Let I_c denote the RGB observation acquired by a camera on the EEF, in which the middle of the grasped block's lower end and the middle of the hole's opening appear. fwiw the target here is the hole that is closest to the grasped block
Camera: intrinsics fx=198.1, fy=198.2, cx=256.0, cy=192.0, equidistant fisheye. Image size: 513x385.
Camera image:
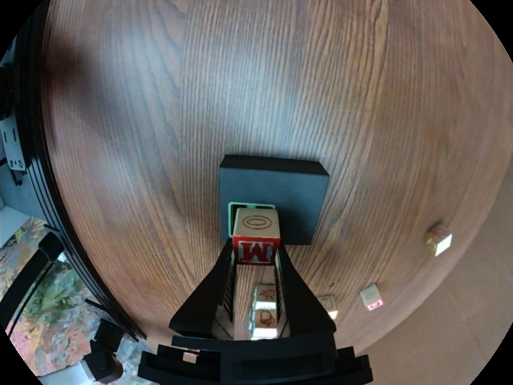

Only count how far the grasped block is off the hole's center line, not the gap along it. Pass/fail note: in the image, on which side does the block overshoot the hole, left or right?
Right

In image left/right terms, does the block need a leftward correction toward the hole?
Yes

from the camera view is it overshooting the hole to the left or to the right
to the right

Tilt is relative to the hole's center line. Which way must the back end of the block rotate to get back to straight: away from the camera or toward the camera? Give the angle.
Toward the camera, 3.7°

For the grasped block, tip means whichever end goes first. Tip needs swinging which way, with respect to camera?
Away from the camera.

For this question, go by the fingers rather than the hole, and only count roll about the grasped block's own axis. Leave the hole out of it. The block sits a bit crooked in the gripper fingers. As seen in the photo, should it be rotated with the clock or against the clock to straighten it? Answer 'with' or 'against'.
against

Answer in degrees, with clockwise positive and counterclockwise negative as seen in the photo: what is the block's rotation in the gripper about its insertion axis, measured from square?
+4.4°
